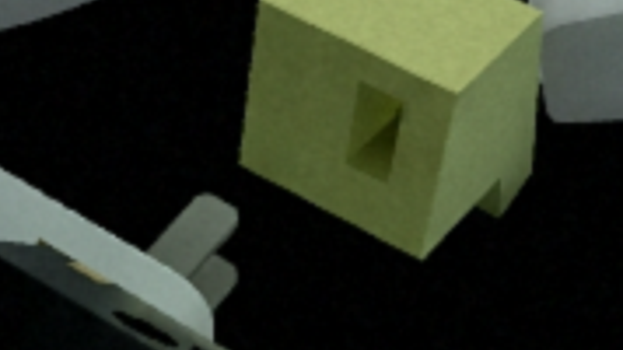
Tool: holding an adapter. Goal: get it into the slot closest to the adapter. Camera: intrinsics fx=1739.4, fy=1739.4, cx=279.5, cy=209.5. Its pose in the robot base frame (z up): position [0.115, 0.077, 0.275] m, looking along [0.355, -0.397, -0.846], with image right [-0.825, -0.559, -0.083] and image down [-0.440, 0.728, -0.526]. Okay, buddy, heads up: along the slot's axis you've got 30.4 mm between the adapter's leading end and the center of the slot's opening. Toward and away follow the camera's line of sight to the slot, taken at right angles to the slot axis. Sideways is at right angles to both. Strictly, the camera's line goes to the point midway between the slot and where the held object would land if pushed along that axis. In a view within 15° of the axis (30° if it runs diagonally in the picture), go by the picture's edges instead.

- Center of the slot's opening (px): (373, 133)
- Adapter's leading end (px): (222, 234)
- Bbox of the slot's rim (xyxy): [344, 79, 404, 185]
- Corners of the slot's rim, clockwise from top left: (359, 79), (404, 101), (387, 185), (344, 162)
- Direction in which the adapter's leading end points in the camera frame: [0.56, -0.65, 0.51]
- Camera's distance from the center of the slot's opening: 24.4 cm
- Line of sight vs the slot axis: 45°
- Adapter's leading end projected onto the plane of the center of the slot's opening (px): (347, 122)
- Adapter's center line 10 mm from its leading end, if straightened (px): (177, 275)
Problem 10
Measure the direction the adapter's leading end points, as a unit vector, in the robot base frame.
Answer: [0.00, -0.99, -0.13]
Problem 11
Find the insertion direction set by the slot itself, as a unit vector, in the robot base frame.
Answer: [0.00, -0.94, -0.33]
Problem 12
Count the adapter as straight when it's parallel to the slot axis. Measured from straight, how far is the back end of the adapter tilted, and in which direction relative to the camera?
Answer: 10°, away from the camera
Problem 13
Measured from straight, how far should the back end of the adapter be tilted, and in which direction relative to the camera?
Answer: 10°, toward the camera
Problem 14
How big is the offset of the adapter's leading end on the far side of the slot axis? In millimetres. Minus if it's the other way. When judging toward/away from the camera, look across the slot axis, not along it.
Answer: +2
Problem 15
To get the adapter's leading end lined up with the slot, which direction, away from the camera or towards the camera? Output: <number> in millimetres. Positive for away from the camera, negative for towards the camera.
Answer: -2
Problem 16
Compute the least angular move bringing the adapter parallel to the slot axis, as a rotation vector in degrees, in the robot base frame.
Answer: [12, 0, 0]
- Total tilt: 12°
